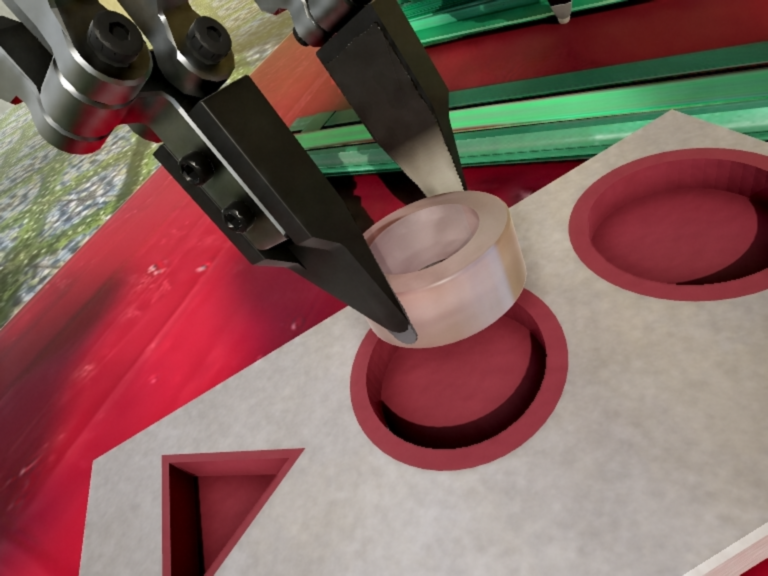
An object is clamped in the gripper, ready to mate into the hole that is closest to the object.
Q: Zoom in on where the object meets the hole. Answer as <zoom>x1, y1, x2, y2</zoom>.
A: <zoom>270, 160, 670, 560</zoom>
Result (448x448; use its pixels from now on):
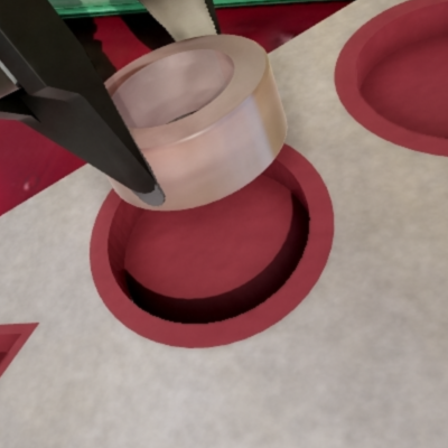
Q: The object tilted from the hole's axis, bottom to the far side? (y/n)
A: no
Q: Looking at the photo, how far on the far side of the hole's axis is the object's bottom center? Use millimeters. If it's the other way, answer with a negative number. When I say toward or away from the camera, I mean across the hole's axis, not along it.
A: 17.3
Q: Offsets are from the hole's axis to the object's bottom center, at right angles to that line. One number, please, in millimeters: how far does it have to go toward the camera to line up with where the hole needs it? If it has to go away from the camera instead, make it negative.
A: +17.3 mm
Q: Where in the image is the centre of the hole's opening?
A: (201, 223)
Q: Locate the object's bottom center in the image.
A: (194, 145)
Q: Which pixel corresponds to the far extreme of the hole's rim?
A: (171, 155)
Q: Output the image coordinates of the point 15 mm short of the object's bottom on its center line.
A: (171, 92)
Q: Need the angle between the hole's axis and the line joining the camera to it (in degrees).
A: 36°
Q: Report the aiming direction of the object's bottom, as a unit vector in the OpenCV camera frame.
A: [0.39, 0.76, 0.52]
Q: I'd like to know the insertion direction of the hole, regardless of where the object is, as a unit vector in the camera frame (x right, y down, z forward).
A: [0.37, 0.64, 0.67]
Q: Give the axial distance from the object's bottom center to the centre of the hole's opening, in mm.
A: 4.7 mm
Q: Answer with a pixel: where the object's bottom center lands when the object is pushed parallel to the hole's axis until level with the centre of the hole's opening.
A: (200, 157)
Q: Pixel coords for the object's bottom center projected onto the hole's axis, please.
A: (195, 211)
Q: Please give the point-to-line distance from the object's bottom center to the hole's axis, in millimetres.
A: 18.3 mm
